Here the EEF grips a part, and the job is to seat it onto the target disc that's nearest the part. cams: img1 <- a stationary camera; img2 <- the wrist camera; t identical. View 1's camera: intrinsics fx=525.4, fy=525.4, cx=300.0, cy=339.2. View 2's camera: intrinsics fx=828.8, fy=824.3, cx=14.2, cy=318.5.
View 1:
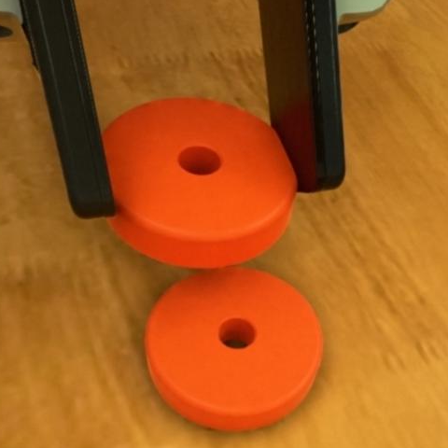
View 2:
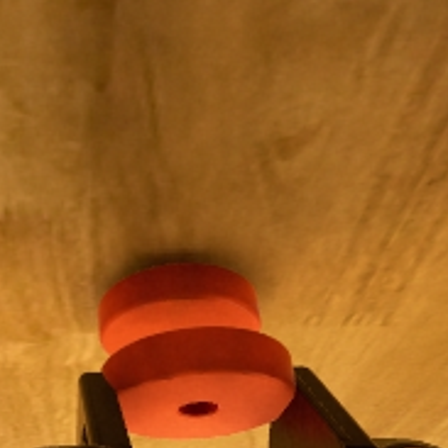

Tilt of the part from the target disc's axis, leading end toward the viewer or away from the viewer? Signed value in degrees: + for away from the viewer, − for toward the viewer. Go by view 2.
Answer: -2
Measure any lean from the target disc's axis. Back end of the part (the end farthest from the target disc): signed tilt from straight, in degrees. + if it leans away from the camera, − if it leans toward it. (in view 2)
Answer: 2°
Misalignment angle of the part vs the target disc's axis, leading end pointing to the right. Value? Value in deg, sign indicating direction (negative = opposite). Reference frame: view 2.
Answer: 0
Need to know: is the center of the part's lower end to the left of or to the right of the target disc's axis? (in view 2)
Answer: right
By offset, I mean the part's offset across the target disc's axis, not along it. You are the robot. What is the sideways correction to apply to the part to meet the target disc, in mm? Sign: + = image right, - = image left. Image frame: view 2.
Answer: -2.2 mm
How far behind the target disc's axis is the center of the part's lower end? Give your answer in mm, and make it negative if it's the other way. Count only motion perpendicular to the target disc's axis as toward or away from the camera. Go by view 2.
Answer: -21.9
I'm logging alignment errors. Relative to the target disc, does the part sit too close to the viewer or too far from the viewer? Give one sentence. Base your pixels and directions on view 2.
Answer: It sits too close to the viewer.
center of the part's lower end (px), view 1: [198, 196]
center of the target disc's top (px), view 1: [236, 332]
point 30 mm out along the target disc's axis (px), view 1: [248, 231]
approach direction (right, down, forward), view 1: [-0.16, 0.54, 0.83]
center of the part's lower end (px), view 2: [193, 365]
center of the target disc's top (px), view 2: [179, 338]
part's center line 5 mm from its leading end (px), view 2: [195, 388]
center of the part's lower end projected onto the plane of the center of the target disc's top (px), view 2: [184, 289]
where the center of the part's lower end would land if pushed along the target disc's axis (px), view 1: [198, 257]
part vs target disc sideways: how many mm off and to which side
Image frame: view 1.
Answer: 9.1 mm, left
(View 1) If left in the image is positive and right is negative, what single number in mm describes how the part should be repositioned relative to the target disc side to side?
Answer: -9.1 mm
